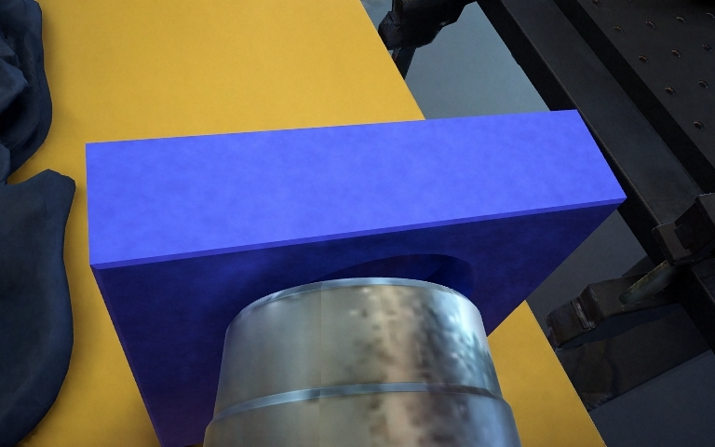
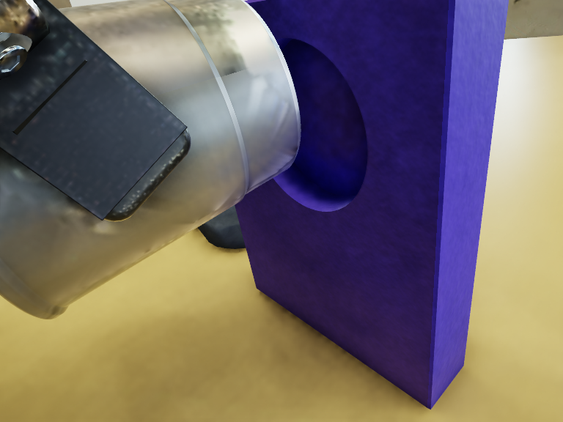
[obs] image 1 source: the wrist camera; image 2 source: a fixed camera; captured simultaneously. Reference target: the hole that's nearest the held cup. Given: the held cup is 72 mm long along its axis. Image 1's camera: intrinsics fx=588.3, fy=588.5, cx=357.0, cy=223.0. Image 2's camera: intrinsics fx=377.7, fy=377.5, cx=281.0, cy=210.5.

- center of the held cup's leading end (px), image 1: (353, 323)
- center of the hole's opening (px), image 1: (367, 313)
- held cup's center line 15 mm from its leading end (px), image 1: (358, 402)
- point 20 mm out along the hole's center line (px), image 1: (392, 401)
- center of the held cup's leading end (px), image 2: (254, 89)
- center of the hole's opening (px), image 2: (298, 133)
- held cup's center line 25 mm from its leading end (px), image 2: (174, 120)
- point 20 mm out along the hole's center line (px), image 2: (246, 157)
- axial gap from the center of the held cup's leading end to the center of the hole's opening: 7.1 mm
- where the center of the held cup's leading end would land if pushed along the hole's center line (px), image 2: (273, 82)
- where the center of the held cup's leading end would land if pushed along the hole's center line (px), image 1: (344, 290)
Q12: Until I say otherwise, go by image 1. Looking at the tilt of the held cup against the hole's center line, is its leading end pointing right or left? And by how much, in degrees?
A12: 11° right
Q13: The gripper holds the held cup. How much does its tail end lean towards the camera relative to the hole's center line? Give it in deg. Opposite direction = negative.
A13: -1
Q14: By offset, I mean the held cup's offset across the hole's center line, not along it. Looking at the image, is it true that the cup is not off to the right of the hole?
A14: Yes
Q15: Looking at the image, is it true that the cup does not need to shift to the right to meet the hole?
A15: No
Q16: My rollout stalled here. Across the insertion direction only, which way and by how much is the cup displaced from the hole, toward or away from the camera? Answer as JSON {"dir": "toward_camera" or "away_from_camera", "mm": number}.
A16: {"dir": "toward_camera", "mm": 16.3}
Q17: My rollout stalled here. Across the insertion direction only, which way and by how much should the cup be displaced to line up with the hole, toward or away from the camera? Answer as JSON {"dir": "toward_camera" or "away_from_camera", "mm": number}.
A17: {"dir": "away_from_camera", "mm": 16.3}
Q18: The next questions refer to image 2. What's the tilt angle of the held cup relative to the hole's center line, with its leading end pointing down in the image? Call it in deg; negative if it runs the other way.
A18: -1
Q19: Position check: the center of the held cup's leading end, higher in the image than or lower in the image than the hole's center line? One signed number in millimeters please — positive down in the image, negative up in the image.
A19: -16.4
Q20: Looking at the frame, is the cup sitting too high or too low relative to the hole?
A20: Too high
